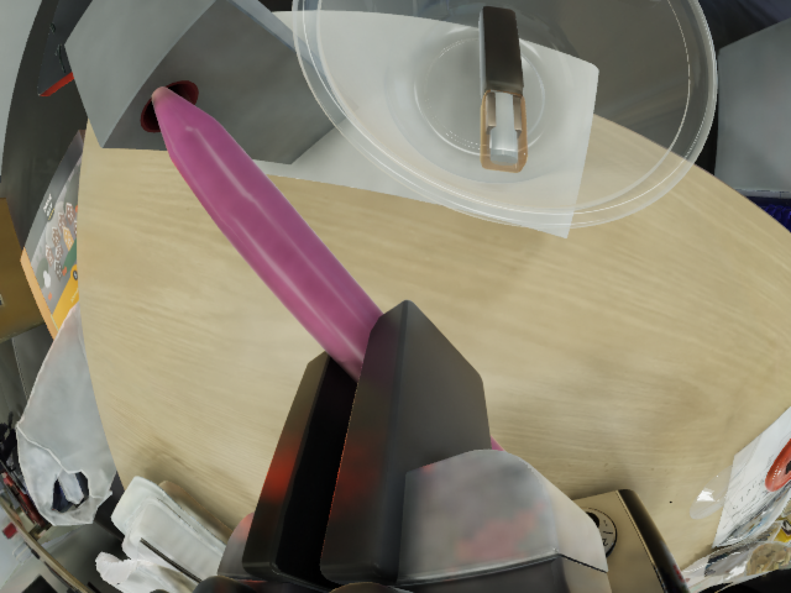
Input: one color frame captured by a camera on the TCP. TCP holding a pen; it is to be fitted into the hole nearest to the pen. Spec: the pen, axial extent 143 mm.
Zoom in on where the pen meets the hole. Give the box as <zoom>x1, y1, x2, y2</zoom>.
<zoom>0, 0, 300, 300</zoom>
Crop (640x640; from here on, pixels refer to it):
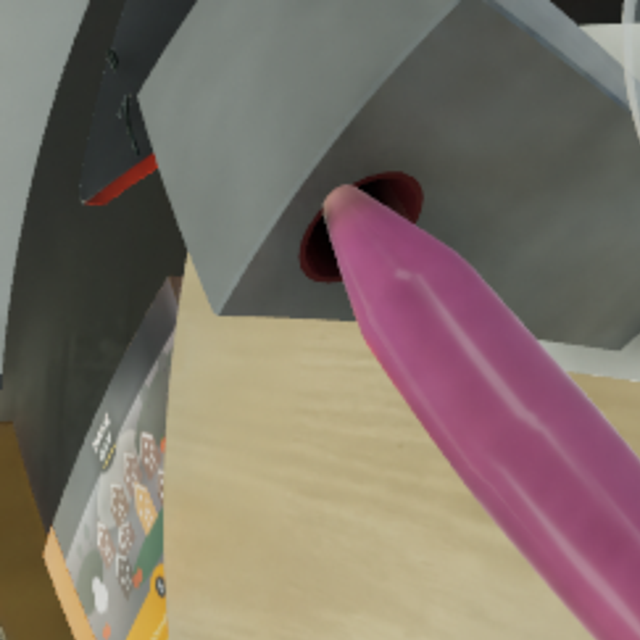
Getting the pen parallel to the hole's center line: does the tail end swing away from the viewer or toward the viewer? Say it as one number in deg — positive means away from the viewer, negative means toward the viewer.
-4
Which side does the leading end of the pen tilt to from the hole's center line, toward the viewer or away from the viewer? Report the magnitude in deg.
Toward, 4°
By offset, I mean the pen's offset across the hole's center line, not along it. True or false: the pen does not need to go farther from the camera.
False
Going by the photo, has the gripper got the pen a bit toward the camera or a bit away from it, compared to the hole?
A bit toward the camera, 9.4 mm.
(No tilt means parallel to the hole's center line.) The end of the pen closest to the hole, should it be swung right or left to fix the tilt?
It should be swung right.
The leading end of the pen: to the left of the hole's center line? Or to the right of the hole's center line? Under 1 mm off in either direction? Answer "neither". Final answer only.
neither
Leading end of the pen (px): (335, 195)
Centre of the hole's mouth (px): (361, 229)
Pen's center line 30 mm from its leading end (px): (542, 463)
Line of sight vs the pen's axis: 52°
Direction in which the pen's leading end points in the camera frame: [-0.62, -0.75, -0.24]
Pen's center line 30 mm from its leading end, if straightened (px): (510, 478)
